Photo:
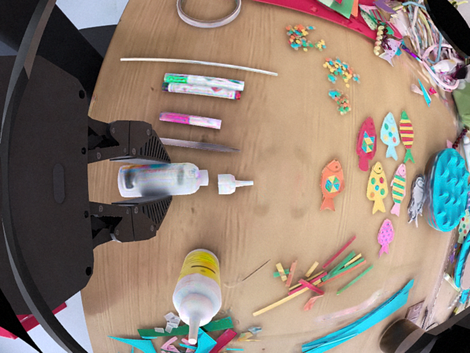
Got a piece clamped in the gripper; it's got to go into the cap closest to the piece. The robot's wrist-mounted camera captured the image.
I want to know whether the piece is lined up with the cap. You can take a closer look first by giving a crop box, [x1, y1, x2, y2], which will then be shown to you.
[130, 140, 230, 240]
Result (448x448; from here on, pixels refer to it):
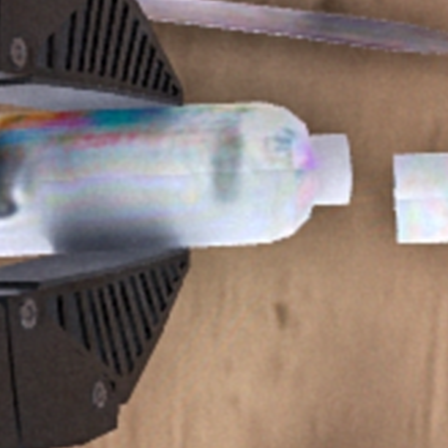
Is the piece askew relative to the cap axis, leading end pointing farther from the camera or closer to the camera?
Farther
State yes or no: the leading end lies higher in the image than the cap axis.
Yes
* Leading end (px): (345, 168)
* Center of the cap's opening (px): (396, 199)
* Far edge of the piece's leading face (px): (340, 169)
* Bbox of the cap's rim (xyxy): [394, 162, 397, 236]
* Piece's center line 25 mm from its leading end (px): (233, 174)
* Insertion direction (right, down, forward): [0.99, -0.04, 0.10]
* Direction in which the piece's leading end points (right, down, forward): [0.96, -0.04, 0.27]
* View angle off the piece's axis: 82°
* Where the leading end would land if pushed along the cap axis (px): (394, 166)
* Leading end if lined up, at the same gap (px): (347, 201)
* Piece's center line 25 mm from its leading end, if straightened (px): (234, 173)
